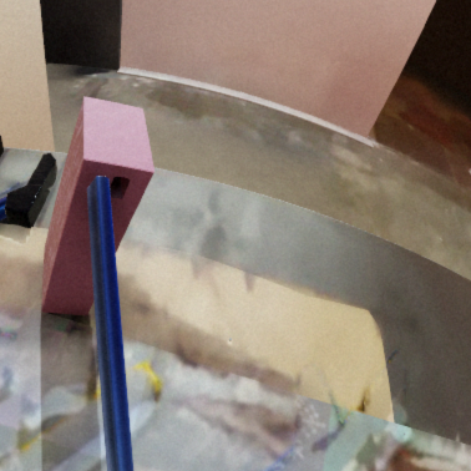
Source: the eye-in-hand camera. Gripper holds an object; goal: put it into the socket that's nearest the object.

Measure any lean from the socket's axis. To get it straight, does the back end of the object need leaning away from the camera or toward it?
Toward the camera
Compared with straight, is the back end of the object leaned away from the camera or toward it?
Away from the camera
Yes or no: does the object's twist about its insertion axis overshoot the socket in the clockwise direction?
Yes
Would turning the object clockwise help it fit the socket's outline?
No.
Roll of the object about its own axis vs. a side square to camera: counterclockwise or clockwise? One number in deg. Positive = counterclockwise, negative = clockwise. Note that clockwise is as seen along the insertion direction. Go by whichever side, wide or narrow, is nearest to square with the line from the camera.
-26
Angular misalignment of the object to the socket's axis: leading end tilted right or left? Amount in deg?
1° left
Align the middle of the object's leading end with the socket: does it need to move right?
Yes
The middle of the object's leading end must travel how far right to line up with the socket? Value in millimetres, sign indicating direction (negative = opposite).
+6.8
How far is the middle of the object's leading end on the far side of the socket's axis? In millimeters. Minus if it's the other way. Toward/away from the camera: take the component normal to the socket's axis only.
-6.7
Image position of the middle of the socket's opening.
(118, 187)
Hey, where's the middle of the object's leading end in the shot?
(97, 183)
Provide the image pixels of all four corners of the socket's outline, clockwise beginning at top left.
(114, 175), (131, 178), (122, 199), (106, 196)
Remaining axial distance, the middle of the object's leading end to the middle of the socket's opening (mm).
4.5 mm
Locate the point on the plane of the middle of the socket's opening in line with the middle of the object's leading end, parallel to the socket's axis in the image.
(97, 174)
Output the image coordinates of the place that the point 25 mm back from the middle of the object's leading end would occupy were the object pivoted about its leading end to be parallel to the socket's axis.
(100, 239)
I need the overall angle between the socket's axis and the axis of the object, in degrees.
14
